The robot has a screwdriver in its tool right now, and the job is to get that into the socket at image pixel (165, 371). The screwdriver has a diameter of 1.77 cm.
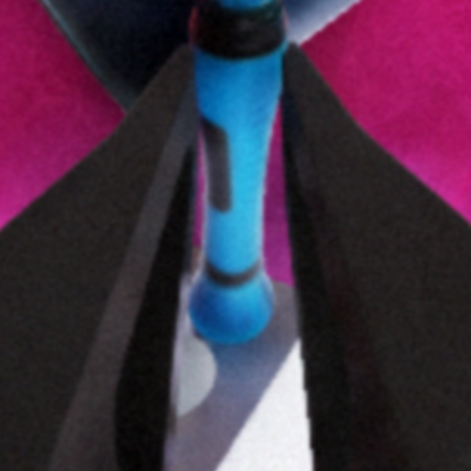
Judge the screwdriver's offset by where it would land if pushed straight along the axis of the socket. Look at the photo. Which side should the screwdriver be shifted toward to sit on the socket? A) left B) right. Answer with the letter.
A
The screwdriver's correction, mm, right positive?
-12 mm
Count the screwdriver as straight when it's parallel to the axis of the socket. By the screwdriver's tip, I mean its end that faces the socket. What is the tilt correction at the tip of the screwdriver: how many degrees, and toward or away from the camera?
15.7° toward the camera
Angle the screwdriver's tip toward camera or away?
toward
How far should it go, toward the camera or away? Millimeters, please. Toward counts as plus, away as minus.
+10 mm
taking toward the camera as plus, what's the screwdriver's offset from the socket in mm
-10 mm
